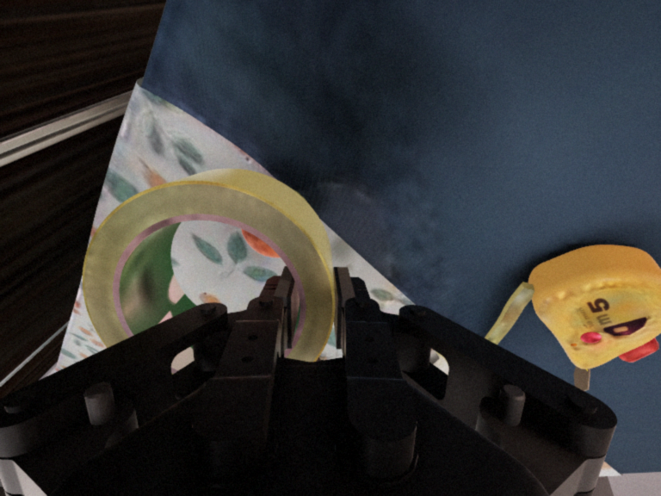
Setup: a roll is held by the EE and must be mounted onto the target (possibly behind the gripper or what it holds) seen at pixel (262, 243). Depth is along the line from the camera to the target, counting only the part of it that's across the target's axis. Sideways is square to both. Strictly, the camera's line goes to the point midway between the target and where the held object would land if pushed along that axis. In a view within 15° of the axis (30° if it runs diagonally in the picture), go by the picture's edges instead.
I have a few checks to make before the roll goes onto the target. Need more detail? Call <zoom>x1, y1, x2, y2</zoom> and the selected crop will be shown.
<zoom>30, 170, 320, 460</zoom>
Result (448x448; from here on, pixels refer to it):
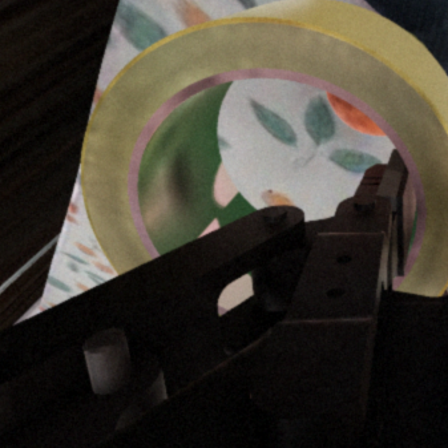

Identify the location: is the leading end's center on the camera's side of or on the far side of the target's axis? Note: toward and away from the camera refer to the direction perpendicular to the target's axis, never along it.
Camera's side

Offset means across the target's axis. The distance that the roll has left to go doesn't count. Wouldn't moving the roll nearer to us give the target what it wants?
No

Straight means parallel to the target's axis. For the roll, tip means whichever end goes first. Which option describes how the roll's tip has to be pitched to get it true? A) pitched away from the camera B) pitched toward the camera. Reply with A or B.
B

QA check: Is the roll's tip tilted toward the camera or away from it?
The tip is tilted 26° away from the camera.

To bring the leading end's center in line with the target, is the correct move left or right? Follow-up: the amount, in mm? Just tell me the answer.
Right, 4.5 mm

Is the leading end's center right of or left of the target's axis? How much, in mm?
Left, 4.5 mm
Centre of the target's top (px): [359, 114]
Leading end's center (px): [322, 145]
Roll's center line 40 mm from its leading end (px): [287, 198]
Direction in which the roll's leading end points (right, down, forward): [-0.02, -0.33, 0.94]
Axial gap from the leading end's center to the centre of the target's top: 27.8 mm
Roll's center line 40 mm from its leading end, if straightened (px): [260, 233]
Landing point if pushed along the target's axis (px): [355, 100]
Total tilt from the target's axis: 26 degrees
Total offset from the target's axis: 7.1 mm
